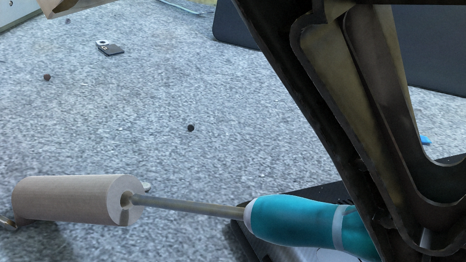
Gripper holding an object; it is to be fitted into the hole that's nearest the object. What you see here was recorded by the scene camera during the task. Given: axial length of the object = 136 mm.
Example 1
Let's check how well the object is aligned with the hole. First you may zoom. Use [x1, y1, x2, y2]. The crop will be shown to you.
[90, 160, 190, 260]
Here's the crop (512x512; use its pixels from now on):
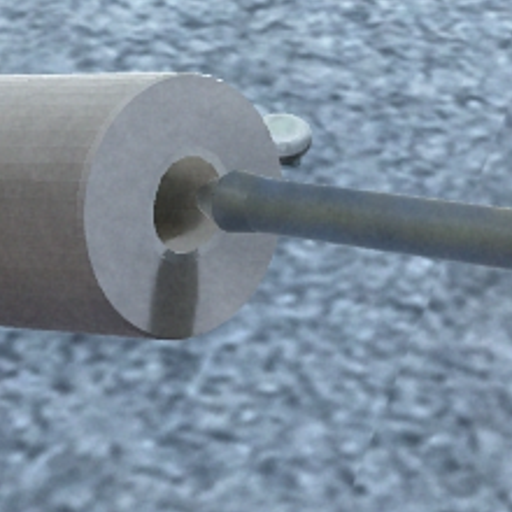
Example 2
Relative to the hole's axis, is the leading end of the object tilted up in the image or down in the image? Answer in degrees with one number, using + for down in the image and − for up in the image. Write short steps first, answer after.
Leading end at [206, 197]
20 mm back along its center line: [416, 221]
If it were straight, that would be at [420, 203]
The difference has a component of 18.5 px down in the image
At about 15.57 px/mm, that's 18.5 / 15.57 = 1.2 mm
Its tail end leans asin(1.2 / 20) = 3° that way, so its leading end points up in the image
Answer: -3
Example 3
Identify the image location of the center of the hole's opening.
[188, 205]
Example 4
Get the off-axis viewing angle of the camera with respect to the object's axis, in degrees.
42°
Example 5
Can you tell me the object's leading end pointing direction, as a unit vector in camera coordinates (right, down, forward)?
[-0.83, 0.01, 0.56]
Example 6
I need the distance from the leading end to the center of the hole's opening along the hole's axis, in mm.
2.1 mm
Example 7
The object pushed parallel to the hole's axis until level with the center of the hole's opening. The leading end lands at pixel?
[185, 197]
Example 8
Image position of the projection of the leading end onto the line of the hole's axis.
[209, 205]
